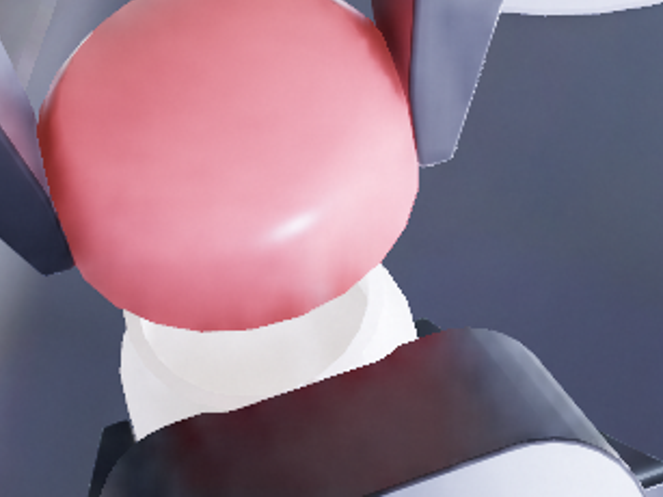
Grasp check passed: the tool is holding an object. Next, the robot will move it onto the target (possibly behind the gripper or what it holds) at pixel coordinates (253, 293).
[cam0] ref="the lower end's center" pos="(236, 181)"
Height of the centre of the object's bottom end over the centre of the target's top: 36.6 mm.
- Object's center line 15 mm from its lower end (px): (214, 96)
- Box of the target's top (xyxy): [124, 183, 383, 410]
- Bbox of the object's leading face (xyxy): [57, 45, 417, 332]
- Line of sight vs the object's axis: 40°
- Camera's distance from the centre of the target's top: 30.8 cm
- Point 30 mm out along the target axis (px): (221, 162)
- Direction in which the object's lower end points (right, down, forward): [0.18, 0.69, 0.71]
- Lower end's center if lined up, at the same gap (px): (213, 130)
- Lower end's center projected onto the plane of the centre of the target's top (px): (274, 341)
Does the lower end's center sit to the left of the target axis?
No
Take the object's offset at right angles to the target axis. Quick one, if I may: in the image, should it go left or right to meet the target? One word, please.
left
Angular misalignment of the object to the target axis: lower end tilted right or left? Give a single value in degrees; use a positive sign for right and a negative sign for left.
1
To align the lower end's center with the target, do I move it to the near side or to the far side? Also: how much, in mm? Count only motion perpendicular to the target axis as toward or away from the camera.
Far side, 7.7 mm
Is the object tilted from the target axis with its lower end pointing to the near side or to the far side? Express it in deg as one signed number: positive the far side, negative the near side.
-5
